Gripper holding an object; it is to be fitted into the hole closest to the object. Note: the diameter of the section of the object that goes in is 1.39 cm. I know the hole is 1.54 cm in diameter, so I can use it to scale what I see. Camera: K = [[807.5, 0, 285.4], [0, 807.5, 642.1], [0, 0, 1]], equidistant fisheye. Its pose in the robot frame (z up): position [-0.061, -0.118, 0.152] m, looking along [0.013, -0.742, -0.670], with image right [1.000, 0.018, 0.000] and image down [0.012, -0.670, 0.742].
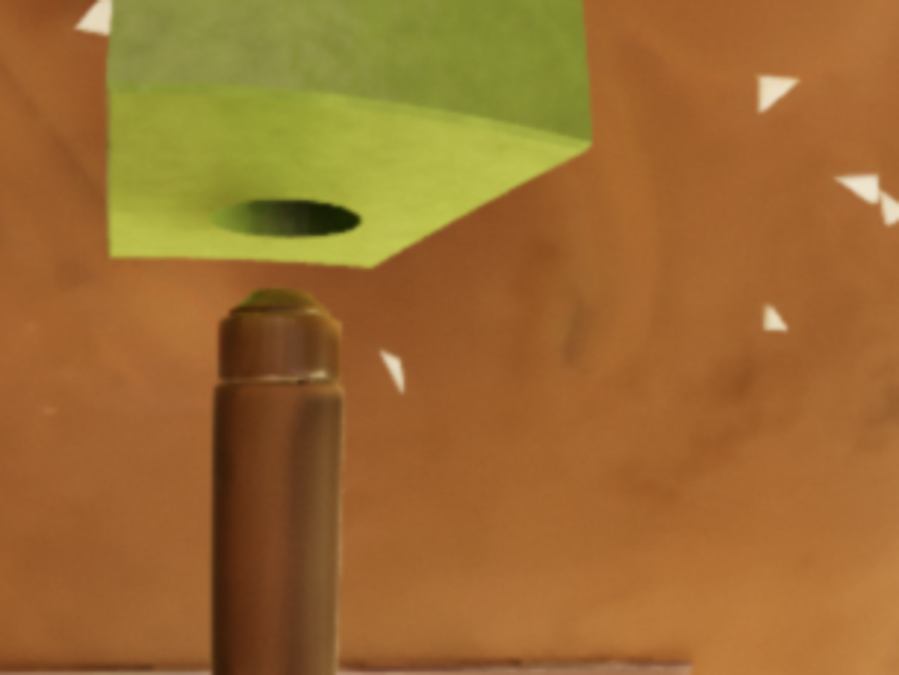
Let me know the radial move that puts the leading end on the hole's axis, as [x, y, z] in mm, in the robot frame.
[0.4, 2.5, 3.8]

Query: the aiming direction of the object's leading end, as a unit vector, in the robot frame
[0.00, 0.85, -0.53]

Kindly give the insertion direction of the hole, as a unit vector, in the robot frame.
[0.00, 0.84, -0.55]

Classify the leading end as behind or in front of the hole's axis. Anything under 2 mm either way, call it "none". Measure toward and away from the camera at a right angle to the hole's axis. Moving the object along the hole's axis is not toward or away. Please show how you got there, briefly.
Leading end at (280, 292), hole at (285, 220)
Gap along the axis ≈ 7.0 mm
Pushed straight in, it lands at (281, 230)
Its miss has a component of 10.7 px away from the viewer
Scale that way ≈ 2.33 px/mm
Offset = 10.7 / 2.33 = 4.6 mm
Final answer: Behind

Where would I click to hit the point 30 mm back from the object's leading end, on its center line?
(275, 565)

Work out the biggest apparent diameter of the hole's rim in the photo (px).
153 px

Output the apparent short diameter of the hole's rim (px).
38 px

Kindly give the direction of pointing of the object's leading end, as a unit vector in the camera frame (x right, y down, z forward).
[0.02, -0.96, -0.28]

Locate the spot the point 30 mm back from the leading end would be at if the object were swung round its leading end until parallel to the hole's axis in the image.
(276, 566)
